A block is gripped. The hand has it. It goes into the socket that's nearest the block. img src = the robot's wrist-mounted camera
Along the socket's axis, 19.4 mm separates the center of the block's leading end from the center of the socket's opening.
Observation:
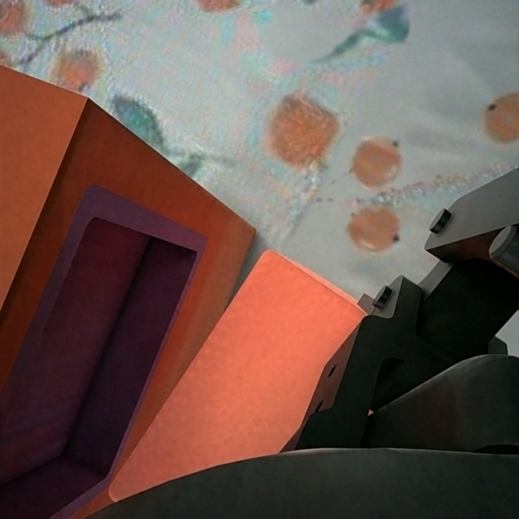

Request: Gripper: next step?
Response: Swing the block's tail end 12° up in the image, pivoting on its leading end. Move the block 18.4 mm down in the image and 29.5 mm closer to the camera. Then slide it straight in.

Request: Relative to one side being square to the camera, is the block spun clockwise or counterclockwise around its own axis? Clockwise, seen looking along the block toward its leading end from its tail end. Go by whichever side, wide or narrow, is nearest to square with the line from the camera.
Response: Counterclockwise
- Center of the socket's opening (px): (101, 380)
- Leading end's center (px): (220, 356)
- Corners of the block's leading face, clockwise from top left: (264, 246), (301, 264), (192, 428), (101, 493)
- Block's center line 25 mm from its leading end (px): (290, 407)
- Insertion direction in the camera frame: [-0.91, -0.37, 0.18]
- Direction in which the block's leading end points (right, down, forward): [-0.81, -0.55, 0.20]
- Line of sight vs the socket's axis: 70°
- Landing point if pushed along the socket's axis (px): (162, 330)
